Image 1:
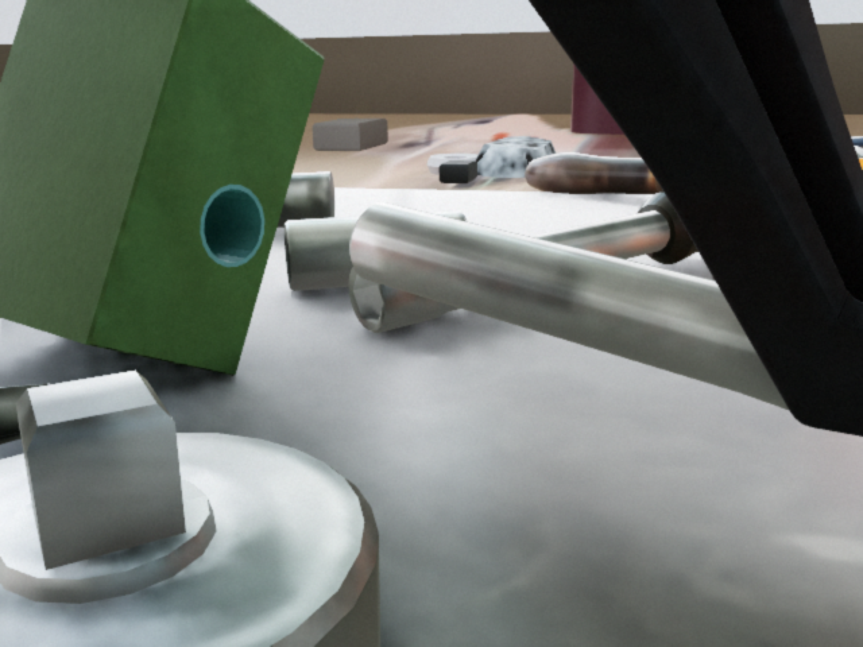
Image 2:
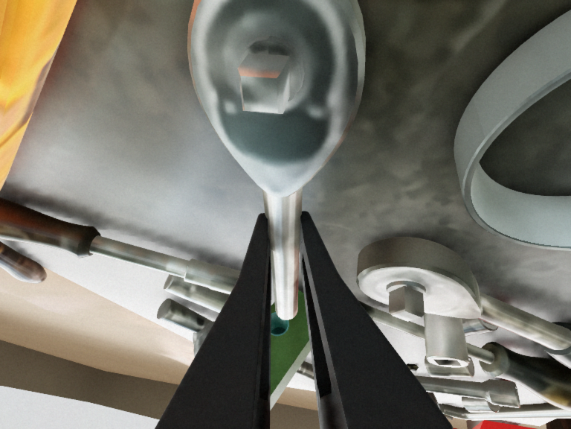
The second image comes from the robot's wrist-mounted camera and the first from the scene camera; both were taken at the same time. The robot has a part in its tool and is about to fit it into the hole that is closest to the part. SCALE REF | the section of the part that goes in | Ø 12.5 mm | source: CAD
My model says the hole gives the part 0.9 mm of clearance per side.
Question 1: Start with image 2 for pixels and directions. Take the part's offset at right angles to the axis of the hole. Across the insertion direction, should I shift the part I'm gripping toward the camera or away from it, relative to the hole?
I should shift it away from the camera.
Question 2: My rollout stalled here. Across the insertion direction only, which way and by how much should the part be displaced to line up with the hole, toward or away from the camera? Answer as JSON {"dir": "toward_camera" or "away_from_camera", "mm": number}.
{"dir": "away_from_camera", "mm": 5.2}
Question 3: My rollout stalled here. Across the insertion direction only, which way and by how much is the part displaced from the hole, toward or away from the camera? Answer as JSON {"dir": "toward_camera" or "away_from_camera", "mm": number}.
{"dir": "toward_camera", "mm": 5.2}
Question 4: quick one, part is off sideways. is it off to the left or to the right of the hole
to the right
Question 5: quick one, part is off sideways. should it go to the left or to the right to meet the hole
to the left
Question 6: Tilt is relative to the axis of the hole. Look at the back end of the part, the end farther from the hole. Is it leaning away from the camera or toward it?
Away
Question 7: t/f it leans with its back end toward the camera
false
